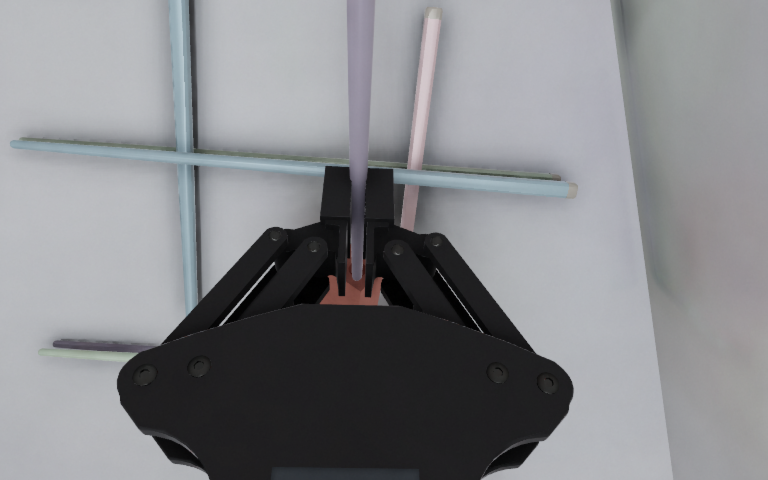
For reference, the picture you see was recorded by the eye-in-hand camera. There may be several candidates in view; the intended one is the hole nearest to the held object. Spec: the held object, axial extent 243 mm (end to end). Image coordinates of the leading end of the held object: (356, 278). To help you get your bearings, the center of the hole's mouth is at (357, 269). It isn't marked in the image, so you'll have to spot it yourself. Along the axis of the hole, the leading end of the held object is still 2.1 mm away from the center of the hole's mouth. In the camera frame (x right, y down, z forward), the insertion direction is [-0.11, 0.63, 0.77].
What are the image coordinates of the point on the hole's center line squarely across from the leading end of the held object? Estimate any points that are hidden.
(357, 265)

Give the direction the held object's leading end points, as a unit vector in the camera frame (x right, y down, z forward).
[-0.05, 0.63, 0.78]

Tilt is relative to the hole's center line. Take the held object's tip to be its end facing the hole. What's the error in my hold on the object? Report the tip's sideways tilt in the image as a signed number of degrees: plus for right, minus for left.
4°

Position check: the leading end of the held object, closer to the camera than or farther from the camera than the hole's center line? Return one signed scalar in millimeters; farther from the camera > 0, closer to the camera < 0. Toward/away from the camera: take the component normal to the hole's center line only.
-5.4

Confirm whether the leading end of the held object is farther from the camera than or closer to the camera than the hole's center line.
Closer

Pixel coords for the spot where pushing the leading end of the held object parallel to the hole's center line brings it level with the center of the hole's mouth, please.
(356, 281)

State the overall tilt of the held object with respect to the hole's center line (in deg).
4°
